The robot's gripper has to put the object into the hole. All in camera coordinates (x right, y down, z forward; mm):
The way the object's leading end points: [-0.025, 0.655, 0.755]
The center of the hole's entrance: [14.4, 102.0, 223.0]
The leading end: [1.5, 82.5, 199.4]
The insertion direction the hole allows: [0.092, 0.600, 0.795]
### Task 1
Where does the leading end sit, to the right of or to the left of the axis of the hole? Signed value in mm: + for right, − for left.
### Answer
-10
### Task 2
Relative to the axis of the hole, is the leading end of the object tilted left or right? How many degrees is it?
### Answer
7° left
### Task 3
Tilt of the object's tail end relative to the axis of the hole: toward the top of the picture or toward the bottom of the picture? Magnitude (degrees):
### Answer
4° up
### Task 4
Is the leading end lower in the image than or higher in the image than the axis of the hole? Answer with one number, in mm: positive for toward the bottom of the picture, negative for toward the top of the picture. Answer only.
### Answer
-1
